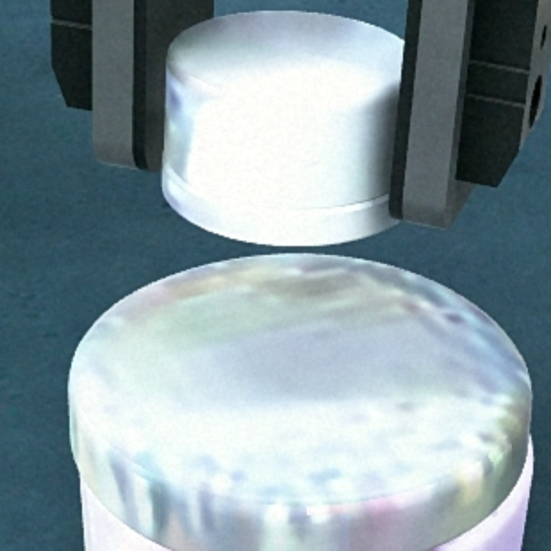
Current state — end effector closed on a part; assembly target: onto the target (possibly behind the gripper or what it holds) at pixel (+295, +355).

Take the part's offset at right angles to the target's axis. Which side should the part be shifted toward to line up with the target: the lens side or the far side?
the far side
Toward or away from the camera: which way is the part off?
Toward the camera
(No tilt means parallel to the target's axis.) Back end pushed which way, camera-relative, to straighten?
Toward the camera.
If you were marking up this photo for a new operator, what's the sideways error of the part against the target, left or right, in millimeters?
Left, 2 mm
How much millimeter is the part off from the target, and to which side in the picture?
2 mm to the left
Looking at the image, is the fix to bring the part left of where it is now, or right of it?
The fix is to bring it right.
